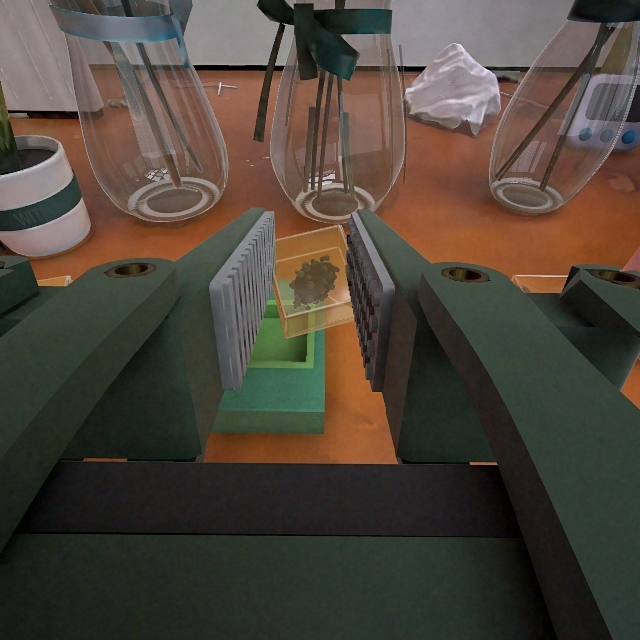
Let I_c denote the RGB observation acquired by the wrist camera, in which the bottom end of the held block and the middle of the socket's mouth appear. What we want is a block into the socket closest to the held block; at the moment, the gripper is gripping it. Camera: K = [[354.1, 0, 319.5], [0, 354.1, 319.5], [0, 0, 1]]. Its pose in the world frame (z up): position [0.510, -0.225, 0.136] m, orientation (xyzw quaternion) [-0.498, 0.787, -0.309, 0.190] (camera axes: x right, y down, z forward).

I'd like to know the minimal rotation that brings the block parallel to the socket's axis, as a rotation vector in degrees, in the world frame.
[9, 18, 0]

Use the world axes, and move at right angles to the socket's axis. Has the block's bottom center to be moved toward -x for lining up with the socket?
No

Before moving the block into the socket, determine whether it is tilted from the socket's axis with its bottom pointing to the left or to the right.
Right

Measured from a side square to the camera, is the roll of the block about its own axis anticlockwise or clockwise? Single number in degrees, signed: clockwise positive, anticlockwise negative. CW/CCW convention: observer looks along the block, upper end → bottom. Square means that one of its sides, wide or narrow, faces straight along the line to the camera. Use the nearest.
-15

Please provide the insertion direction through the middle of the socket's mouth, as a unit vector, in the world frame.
[0.00, 0.00, -1.00]

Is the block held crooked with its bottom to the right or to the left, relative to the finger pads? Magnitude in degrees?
0°

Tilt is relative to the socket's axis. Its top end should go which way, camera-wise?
Away from the camera.

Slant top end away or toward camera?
away

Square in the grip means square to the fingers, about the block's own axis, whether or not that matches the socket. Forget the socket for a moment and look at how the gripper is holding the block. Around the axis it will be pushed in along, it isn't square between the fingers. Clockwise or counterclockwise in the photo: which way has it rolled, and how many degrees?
counterclockwise, 16 degrees

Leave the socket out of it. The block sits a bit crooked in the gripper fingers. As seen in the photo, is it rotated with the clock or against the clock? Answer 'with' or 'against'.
against

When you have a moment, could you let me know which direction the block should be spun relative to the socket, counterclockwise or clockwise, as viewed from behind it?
Clockwise

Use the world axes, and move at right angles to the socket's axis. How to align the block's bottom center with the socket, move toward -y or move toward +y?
+y

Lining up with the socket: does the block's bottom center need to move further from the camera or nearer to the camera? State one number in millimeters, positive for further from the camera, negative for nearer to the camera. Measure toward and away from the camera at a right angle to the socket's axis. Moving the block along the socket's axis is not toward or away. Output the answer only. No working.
6.4

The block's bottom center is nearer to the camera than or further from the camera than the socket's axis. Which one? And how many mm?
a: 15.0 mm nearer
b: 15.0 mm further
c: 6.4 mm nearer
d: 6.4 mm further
c

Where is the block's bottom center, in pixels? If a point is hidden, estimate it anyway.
(314, 290)

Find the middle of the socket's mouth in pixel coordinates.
(273, 330)

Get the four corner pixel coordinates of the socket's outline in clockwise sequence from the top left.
(244, 304), (308, 305), (306, 361), (231, 360)

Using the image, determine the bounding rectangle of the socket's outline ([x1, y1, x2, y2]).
[231, 304, 308, 361]

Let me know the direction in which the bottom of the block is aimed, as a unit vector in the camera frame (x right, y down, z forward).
[-0.01, 0.38, 0.92]

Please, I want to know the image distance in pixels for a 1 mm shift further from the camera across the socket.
1.7

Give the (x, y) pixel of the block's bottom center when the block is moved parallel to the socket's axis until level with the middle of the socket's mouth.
(314, 339)
